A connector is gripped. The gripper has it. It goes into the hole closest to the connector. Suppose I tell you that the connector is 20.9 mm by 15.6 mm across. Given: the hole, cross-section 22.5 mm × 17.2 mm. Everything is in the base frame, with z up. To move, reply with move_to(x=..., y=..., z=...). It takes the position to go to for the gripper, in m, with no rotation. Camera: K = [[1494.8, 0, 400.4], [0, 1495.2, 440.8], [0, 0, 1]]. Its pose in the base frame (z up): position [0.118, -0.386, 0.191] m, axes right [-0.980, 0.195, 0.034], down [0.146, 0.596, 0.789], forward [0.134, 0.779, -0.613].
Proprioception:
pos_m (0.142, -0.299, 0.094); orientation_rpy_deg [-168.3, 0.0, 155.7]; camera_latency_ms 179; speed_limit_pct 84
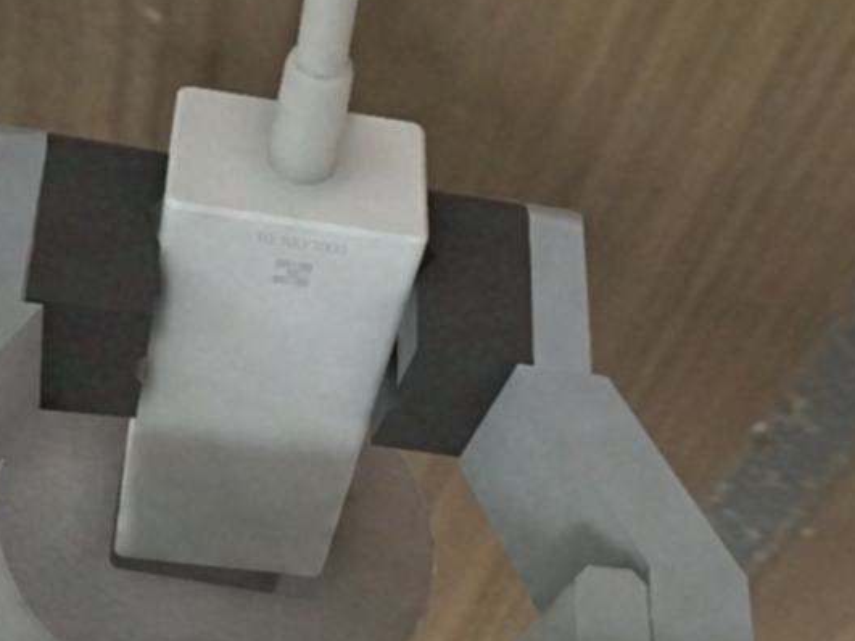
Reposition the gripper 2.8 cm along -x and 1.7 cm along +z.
move_to(x=0.114, y=-0.299, z=0.111)
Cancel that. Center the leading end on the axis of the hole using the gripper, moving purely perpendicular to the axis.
move_to(x=0.141, y=-0.299, z=0.094)
